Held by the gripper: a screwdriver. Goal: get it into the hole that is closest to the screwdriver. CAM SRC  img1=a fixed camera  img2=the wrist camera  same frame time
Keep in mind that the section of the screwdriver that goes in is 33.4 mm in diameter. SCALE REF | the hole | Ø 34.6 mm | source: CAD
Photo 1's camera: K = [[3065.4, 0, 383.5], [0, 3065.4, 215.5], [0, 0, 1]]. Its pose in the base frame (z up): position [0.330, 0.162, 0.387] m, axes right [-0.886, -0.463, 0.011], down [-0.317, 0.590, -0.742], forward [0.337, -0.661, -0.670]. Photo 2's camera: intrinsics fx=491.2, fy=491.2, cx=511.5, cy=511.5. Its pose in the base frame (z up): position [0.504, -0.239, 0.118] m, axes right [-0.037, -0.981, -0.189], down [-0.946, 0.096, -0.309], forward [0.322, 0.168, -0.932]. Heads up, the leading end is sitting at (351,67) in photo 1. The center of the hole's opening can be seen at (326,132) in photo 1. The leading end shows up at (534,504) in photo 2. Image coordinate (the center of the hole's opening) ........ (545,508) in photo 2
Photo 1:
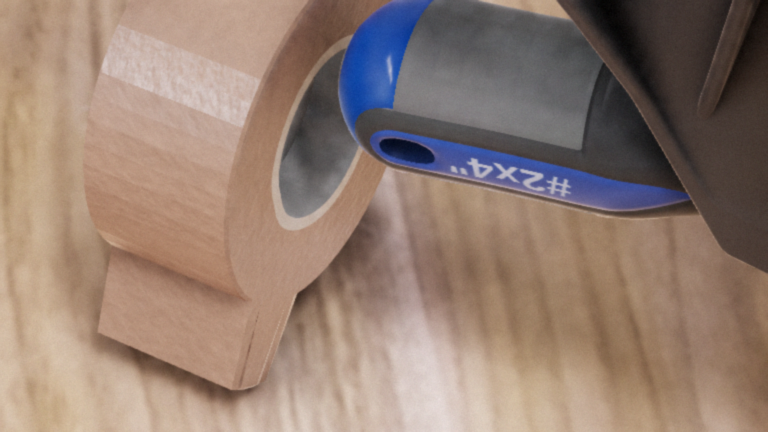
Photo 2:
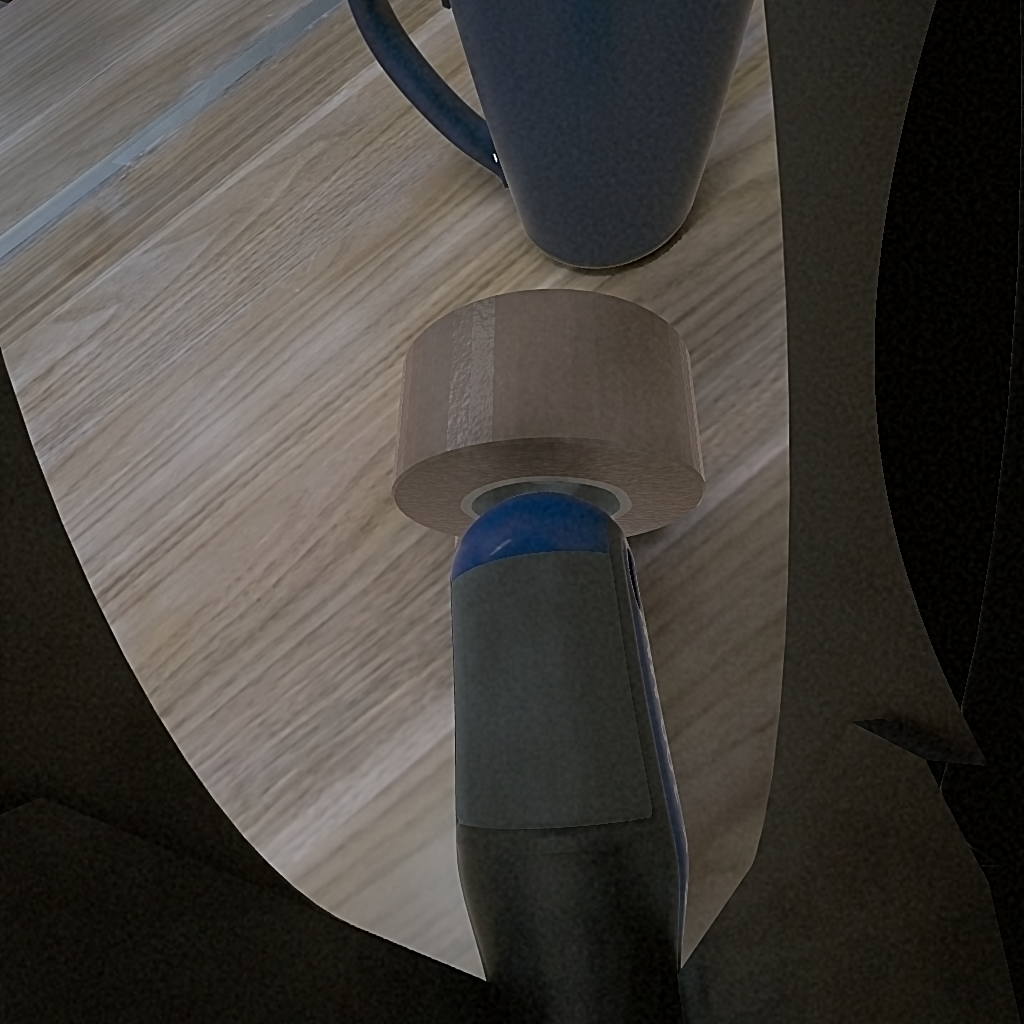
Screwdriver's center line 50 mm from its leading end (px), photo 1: (603,120)
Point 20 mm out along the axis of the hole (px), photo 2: (546,593)
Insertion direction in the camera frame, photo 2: [0.01, -0.95, 0.31]
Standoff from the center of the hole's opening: 5.3 mm
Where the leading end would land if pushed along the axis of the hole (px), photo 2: (534,480)
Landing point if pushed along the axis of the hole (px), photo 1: (327,58)

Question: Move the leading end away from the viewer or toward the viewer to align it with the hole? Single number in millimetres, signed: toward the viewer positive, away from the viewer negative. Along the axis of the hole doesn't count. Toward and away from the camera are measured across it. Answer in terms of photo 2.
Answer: -17.9

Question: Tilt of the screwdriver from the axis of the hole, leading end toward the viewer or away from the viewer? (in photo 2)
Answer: Away

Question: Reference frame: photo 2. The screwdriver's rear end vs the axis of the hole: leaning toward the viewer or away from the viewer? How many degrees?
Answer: Toward, 7°

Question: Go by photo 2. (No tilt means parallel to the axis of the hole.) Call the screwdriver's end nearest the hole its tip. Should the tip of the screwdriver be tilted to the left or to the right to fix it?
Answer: The tip should be tilted to the right.

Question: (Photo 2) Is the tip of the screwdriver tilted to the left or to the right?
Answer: The tip is tilted to the left.

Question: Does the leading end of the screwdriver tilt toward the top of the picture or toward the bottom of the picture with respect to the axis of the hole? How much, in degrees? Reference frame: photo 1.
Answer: Down, 8°
